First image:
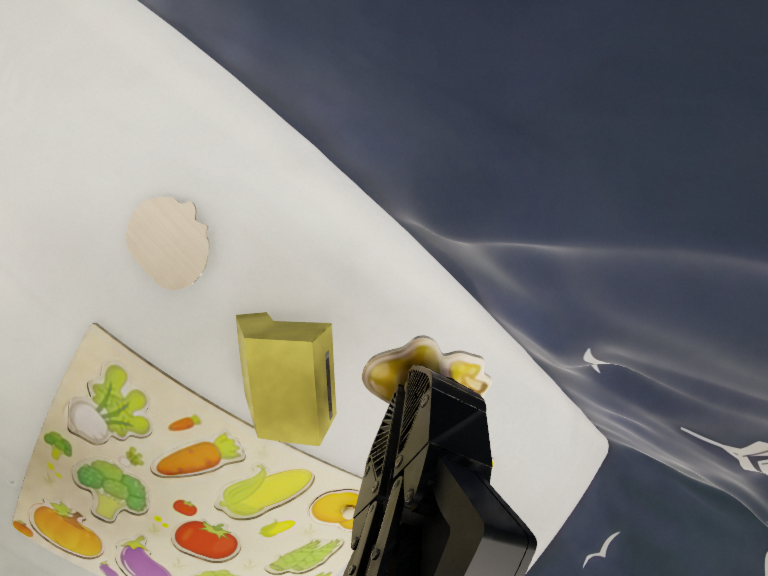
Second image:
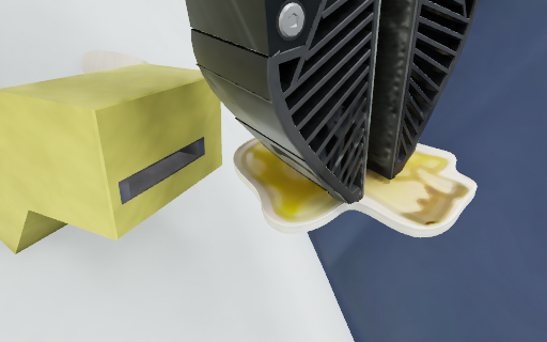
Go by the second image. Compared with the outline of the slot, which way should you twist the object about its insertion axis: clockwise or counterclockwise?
Twist it clockwise.
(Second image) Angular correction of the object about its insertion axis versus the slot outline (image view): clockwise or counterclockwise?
clockwise
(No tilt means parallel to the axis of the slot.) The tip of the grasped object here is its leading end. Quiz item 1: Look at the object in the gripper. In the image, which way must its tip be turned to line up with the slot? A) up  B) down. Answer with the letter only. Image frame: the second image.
A
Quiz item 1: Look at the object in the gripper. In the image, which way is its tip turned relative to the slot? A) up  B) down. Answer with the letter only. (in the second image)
B
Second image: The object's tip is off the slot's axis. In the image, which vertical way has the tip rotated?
Down
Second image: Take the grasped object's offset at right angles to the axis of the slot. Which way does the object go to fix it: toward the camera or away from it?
Toward the camera, 5.9 mm.
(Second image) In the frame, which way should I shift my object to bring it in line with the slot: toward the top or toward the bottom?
bottom
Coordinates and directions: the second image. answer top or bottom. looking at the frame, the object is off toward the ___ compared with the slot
top
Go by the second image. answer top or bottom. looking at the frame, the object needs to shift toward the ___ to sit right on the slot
bottom
